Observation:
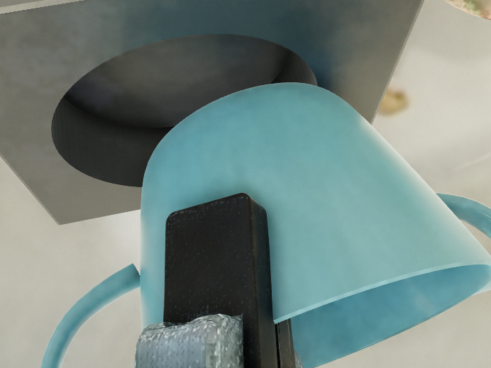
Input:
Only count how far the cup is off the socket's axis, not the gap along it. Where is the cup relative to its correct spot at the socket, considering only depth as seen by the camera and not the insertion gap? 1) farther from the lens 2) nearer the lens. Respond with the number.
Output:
1

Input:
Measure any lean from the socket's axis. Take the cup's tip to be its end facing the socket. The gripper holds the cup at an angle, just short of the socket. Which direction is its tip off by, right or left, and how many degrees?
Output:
Left, 7 degrees

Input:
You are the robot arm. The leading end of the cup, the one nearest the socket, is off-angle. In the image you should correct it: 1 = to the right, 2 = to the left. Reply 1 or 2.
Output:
1

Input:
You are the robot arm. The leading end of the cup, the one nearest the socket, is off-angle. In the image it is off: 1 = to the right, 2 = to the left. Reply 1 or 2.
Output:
2

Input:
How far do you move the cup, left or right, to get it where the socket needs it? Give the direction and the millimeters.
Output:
15.5 mm left

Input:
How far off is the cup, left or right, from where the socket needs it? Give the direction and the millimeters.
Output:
15.5 mm right

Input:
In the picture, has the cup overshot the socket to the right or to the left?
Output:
It has overshot to the right.
